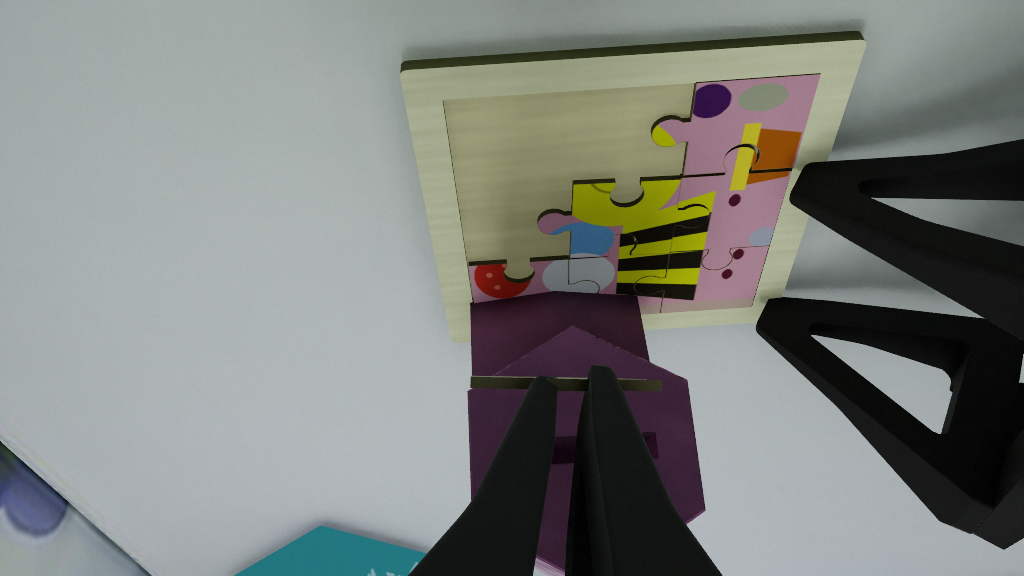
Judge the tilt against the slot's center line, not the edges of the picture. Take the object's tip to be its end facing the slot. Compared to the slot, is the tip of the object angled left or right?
Left.

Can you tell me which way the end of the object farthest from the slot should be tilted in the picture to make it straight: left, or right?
Left

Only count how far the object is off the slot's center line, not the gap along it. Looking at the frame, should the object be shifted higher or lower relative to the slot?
Lower

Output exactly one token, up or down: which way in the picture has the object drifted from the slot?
up

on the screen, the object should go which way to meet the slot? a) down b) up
a

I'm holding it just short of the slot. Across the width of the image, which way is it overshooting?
To the left.

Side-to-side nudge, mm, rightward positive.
10.1 mm

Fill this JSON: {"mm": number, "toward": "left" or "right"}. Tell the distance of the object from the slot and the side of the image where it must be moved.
{"mm": 10.1, "toward": "right"}

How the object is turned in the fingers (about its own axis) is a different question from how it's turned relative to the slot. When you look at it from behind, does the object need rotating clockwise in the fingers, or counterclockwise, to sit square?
clockwise

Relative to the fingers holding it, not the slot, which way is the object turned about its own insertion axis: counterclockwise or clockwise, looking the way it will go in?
Counterclockwise

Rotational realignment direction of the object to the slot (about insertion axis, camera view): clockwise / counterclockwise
counterclockwise

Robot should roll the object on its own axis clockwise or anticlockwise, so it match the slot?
anticlockwise

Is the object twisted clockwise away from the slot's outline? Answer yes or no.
Yes

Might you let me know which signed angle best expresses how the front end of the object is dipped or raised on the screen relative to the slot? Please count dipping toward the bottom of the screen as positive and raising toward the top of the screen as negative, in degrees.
-16°

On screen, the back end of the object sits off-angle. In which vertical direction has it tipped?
Down

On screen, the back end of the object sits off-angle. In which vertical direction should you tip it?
Up
